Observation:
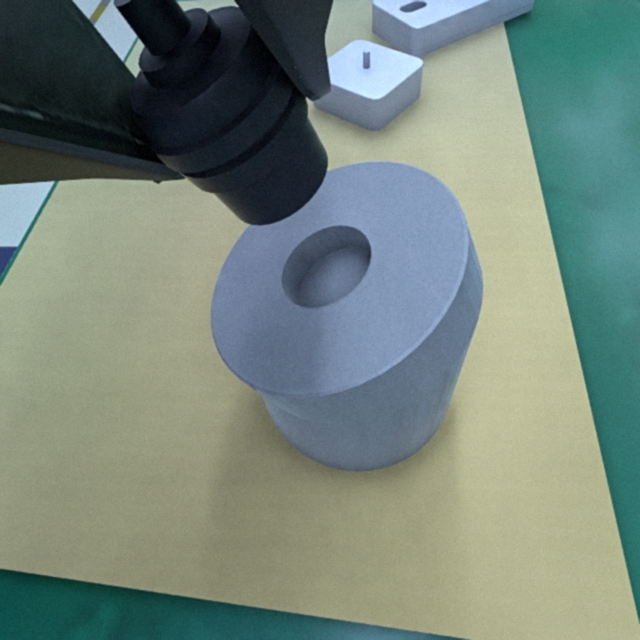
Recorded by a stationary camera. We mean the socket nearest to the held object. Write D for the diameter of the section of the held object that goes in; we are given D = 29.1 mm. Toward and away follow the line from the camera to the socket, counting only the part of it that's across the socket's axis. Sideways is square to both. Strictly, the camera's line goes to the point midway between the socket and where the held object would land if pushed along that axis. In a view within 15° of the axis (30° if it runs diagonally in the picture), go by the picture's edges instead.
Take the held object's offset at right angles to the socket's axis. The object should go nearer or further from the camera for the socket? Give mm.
Nearer, 3 mm.
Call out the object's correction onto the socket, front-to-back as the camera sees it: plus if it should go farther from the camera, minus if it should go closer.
-3 mm
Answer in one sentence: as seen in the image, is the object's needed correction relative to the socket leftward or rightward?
Its needed correction is leftward.
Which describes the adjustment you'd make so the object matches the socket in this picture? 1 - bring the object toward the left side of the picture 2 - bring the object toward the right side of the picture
1
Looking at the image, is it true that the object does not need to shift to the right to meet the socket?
Yes
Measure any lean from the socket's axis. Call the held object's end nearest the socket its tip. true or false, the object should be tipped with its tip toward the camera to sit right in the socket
true
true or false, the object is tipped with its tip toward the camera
false
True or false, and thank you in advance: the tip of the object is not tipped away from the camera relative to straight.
False
